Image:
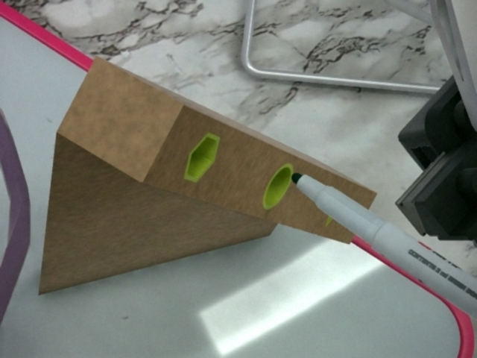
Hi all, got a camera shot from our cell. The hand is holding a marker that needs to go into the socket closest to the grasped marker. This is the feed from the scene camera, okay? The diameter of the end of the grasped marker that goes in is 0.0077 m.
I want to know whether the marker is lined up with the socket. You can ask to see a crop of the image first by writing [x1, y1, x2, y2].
[210, 80, 380, 250]
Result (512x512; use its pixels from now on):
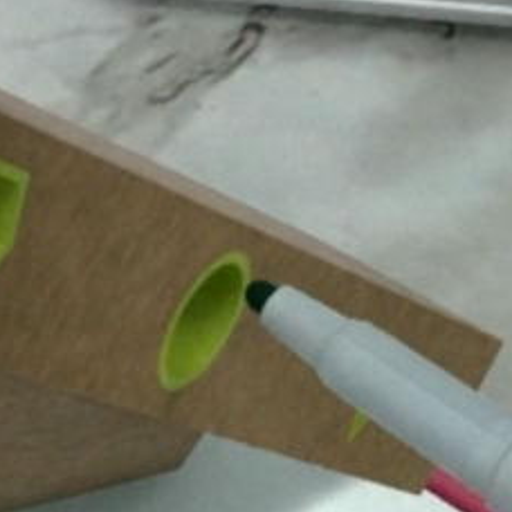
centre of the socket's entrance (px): (204, 321)
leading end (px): (248, 287)
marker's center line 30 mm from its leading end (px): (475, 441)
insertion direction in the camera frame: [-0.80, -0.46, 0.40]
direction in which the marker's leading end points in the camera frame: [-0.74, -0.51, 0.44]
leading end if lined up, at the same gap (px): (240, 341)
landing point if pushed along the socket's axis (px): (212, 267)
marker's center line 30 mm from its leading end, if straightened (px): (492, 424)
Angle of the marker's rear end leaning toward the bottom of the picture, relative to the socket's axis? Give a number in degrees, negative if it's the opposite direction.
4
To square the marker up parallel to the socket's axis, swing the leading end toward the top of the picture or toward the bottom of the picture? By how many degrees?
down, 4°
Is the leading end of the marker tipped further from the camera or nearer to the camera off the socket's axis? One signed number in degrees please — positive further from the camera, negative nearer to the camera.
3
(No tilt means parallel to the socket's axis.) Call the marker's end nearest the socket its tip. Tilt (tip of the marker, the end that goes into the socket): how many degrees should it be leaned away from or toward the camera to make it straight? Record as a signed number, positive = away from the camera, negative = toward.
-3°
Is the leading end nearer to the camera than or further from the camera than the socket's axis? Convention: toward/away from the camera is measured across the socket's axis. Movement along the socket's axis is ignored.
nearer
